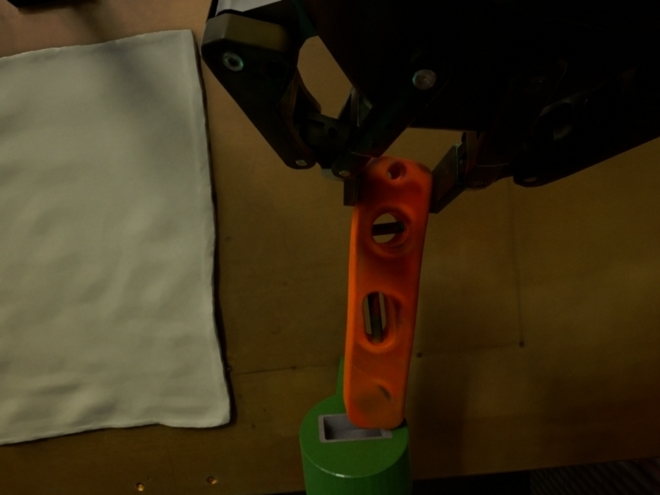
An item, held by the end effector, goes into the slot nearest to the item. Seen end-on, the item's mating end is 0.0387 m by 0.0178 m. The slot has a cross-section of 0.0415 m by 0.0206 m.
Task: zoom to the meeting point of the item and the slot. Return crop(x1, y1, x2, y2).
crop(220, 215, 500, 495)
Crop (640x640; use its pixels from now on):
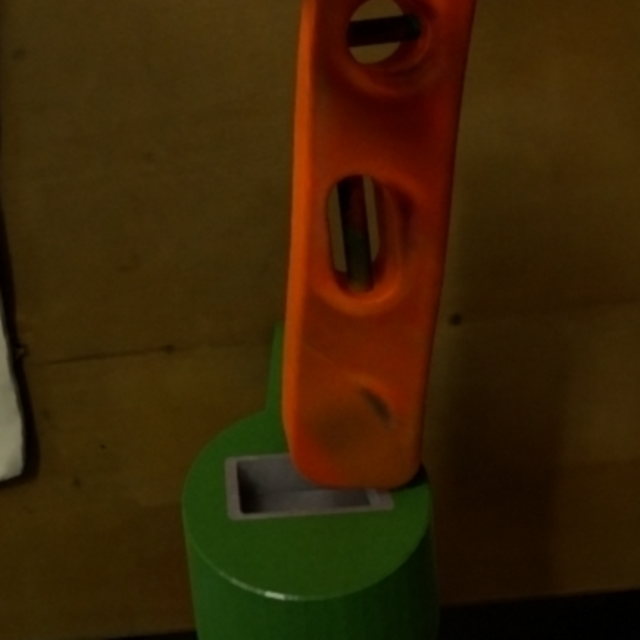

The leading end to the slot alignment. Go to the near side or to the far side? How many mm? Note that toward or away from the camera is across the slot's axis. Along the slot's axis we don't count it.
2.0 mm to the near side

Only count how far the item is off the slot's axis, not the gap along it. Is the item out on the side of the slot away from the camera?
Yes

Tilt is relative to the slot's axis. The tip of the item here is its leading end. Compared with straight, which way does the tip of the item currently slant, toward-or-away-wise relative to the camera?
Away from the camera

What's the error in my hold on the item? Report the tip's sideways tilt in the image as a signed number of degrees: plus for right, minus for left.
-8°

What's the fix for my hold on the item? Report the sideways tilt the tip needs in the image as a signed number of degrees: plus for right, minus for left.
8°

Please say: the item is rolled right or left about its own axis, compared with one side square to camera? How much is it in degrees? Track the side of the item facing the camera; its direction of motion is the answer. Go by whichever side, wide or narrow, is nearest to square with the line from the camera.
12 degrees right

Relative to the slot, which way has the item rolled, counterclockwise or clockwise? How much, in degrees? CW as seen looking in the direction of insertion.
1 degree counterclockwise
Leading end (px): (346, 467)
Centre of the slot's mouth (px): (304, 481)
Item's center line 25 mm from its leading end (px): (352, 391)
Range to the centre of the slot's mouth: 22.3 cm
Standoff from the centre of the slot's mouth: 2.2 mm
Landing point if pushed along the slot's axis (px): (346, 474)
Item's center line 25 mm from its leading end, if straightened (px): (339, 389)
